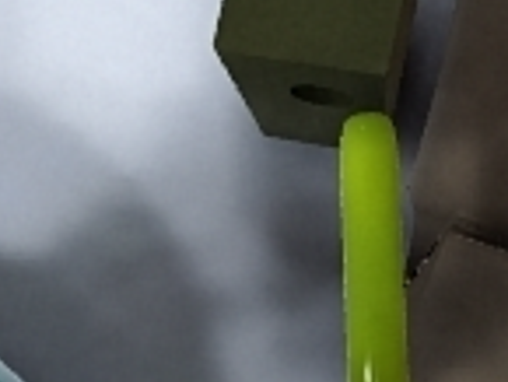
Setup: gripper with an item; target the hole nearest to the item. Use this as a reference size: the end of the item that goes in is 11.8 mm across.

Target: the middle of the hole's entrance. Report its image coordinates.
(321, 96)

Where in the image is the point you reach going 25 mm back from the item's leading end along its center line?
(372, 240)

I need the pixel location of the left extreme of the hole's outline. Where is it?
(289, 90)

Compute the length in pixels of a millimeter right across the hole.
4.8

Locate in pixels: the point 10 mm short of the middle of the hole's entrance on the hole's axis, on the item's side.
(311, 143)

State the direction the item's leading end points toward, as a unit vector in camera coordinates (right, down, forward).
[-0.05, -1.00, 0.00]

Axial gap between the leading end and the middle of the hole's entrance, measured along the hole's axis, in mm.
3.6 mm

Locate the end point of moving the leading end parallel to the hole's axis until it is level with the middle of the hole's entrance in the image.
(370, 99)

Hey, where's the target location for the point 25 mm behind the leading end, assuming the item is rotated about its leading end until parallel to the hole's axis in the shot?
(340, 237)

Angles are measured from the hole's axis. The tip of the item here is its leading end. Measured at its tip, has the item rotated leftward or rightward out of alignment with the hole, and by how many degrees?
Leftward, 14.7°

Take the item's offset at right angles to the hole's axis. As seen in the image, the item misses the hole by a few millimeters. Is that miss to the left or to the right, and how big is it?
To the right, 9.9 mm

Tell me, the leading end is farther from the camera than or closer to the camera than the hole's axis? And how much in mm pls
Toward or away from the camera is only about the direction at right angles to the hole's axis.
Hard to tell from this view: probably between 9.0 mm closer and 2.0 mm farther. A closer look or another angle would help.
